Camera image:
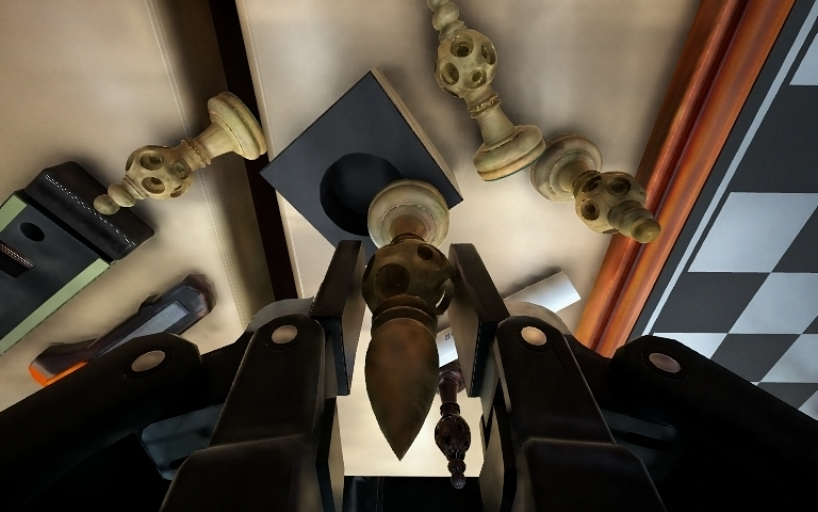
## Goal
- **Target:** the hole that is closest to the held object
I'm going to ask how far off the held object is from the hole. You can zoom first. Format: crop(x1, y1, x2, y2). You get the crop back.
crop(170, 32, 650, 512)
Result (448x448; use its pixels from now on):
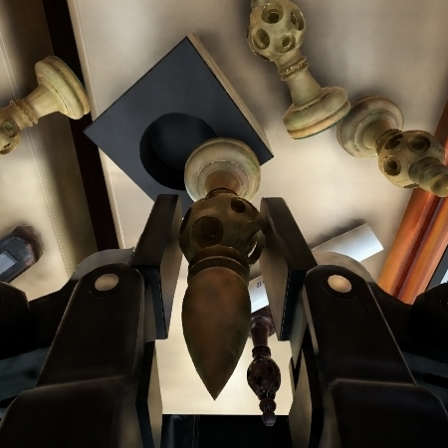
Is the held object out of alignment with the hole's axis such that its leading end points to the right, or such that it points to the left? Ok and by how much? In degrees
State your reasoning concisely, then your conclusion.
Leading end at (222, 171)
50 mm back along its center line: (222, 248)
If it were straight, that would be at (221, 248)
The difference has a component of 0.5 px to the right
At about 3.6 px/mm, that's 0.5 / 3.6 = 0.1 mm
Its tail end leans asin(0.1 / 50) = 0° that way
Answer: 0°
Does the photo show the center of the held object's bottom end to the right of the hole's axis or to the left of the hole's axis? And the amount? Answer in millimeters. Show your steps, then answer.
Leading end at (222, 171), hole at (180, 154)
Gap along the axis ≈ 1.2 mm
Pushed straight in, it lands at (222, 170)
Its miss has a component of 43.5 px to the right
Scale that way ≈ 2.44 px/mm
Offset = 43.5 / 2.44 = 17.8 mm
Answer: Right, 17.8 mm
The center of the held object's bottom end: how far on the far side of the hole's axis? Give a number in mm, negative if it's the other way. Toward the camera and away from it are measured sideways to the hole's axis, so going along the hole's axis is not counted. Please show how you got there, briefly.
Leading end at (222, 171), hole at (180, 154)
Gap along the axis ≈ 1.2 mm
Pushed straight in, it lands at (222, 170)
Its miss has a component of 9.5 px further from the camera
Scale that way ≈ 2.25 px/mm
Offset = 9.5 / 2.25 = 4.2 mm
Answer: 4.2
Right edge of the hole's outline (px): (221, 161)
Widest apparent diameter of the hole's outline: 84 px
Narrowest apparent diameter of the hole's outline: 76 px
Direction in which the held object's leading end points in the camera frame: [0.00, -0.53, 0.85]
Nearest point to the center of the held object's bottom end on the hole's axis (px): (180, 155)
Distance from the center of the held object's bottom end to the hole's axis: 18.3 mm
